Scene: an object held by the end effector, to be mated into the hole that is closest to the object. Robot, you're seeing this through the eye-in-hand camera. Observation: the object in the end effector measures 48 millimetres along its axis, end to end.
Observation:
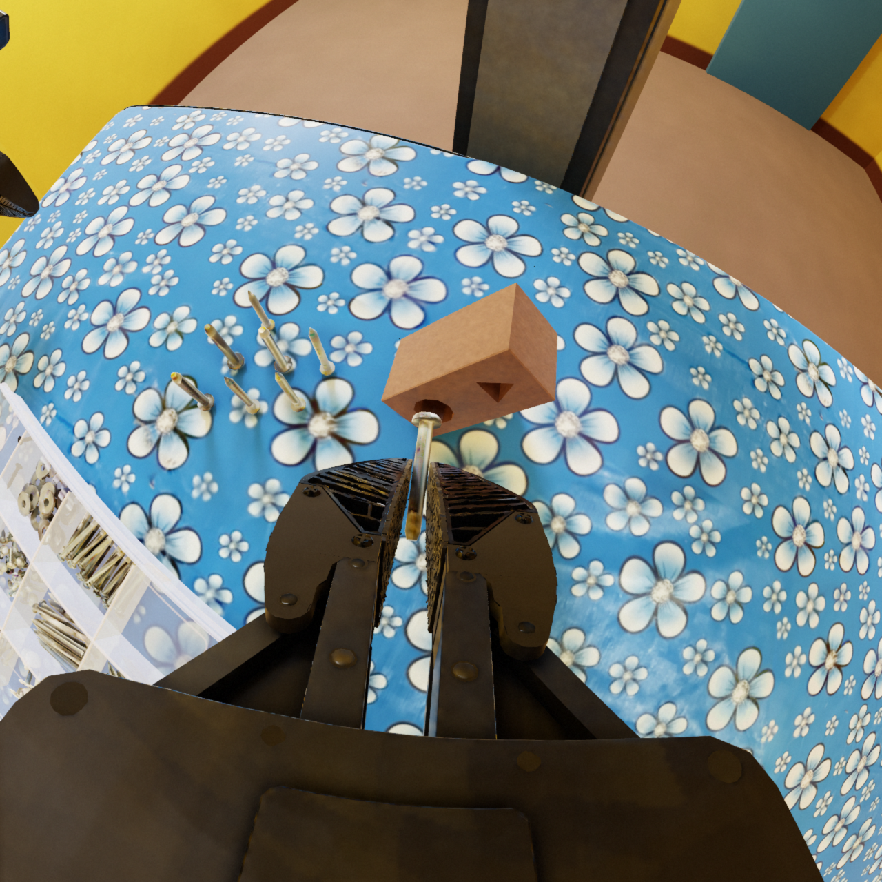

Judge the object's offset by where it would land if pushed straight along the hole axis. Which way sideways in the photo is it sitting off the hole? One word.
left
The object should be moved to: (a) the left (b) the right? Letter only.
b
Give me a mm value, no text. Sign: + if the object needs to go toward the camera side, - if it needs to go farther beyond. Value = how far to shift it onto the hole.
-6.7
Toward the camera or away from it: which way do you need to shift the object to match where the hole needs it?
Away
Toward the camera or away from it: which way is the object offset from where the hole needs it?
Toward
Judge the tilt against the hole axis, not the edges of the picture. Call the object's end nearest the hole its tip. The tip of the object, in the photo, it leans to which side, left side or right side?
left
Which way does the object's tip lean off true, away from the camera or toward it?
Toward
